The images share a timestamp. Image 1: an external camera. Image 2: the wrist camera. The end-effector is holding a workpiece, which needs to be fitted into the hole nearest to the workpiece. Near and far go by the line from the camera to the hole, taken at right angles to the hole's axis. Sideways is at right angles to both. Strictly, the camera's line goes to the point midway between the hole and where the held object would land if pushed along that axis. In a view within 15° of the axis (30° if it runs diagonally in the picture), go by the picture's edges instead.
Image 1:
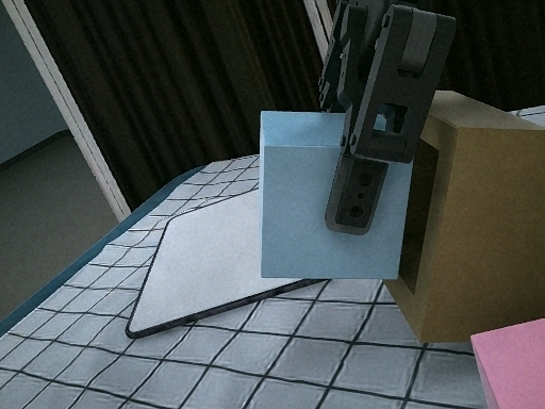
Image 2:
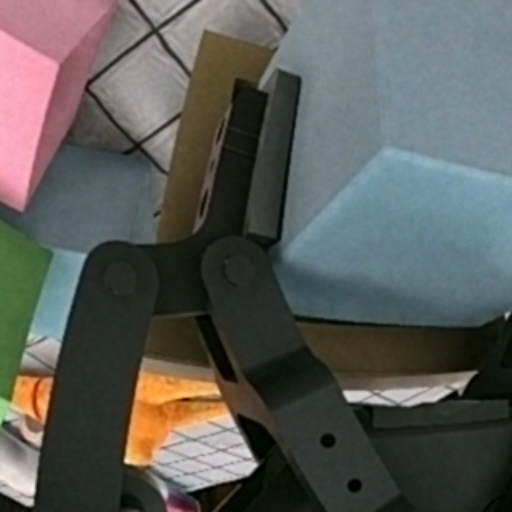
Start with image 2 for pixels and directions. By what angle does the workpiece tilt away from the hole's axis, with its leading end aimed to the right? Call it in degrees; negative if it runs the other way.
-1.6

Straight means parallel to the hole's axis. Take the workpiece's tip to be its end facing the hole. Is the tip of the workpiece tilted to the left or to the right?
The tip is tilted to the left.

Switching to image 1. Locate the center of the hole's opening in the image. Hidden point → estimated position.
(400, 199)

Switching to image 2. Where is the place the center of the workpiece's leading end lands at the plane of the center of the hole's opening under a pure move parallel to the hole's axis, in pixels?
(354, 215)

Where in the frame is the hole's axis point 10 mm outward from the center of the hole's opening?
(357, 188)

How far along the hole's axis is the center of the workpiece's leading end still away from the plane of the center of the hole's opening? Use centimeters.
0.5 cm

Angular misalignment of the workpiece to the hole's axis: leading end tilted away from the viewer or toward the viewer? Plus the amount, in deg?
toward, 3.5°

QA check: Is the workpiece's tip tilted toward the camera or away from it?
The tip is tilted 3.5° toward the camera.

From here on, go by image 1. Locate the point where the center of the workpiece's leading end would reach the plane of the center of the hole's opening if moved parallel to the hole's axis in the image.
(399, 191)

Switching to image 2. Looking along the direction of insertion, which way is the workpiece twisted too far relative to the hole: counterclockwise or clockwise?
clockwise

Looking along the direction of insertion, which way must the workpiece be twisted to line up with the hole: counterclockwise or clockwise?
counterclockwise

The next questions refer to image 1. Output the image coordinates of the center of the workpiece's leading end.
(390, 191)

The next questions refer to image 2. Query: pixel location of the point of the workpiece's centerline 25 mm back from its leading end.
(406, 164)

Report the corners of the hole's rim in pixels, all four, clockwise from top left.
(234, 76), (435, 126), (471, 326), (205, 310)

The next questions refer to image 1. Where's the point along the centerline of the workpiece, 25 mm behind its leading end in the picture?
(345, 190)

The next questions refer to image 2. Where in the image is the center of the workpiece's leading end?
(361, 207)

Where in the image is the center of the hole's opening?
(344, 203)

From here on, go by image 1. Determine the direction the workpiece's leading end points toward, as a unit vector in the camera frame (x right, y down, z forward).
[1.00, 0.01, 0.05]

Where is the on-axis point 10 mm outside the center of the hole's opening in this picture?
(382, 199)

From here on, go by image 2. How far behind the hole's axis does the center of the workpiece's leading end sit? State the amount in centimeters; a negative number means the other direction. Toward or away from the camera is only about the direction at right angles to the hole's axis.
-0.1
